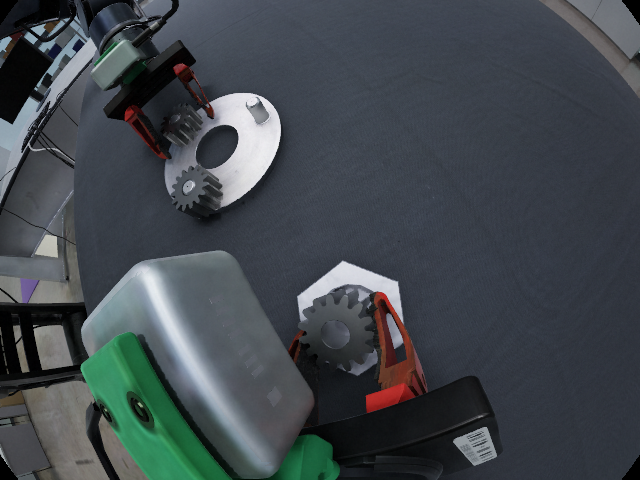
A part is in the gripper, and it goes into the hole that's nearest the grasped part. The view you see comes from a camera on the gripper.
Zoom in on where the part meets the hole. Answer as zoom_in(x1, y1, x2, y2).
zoom_in(290, 250, 420, 380)
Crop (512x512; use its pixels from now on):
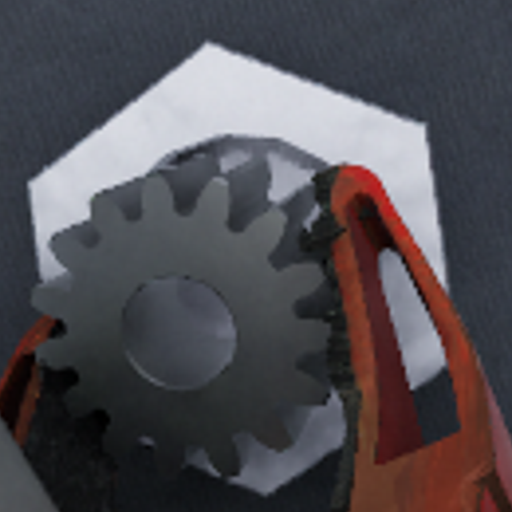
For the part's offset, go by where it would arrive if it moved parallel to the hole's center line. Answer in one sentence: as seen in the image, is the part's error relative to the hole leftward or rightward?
Its error is leftward.
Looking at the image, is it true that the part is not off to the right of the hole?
Yes
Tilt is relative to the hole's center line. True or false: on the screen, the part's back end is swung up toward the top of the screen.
False
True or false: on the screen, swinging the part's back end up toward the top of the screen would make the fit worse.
False
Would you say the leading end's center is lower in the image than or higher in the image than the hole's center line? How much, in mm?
2.0 mm lower
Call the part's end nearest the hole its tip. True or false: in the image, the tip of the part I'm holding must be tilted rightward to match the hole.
False
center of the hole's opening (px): (239,273)
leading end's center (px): (226,290)
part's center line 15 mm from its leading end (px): (199,314)
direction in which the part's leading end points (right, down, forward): [0.34, 0.07, 0.94]
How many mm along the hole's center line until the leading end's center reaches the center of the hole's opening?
Hard to tell from nearly end-on: roughly 0 to 8 mm. A look from the side would help.
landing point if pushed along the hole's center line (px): (228,286)
